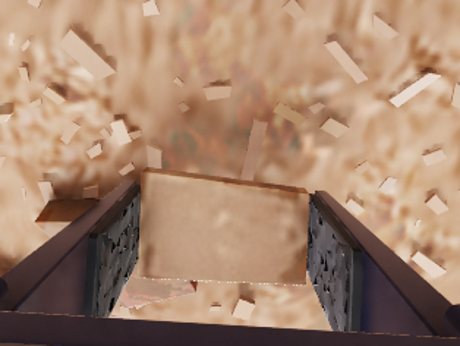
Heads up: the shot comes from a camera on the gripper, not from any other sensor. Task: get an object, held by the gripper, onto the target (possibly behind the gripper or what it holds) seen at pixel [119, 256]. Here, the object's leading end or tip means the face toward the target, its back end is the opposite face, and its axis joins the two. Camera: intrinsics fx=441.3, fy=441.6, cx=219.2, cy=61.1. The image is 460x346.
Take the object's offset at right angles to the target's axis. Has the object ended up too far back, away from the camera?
No

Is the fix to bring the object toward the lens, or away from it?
Away from the lens, 29.4 mm.

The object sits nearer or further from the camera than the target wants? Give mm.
Nearer, 29.4 mm.

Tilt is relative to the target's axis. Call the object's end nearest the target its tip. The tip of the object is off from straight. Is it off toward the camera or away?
away

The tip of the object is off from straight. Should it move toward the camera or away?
toward

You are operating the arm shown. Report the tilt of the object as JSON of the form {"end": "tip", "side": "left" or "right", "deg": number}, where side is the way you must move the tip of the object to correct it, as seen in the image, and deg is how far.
{"end": "tip", "side": "left", "deg": 3}

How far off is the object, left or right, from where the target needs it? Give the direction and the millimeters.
33.1 mm right

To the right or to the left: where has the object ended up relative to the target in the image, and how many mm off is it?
To the right, 33.1 mm

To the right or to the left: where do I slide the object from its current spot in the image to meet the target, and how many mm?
To the left, 33.1 mm
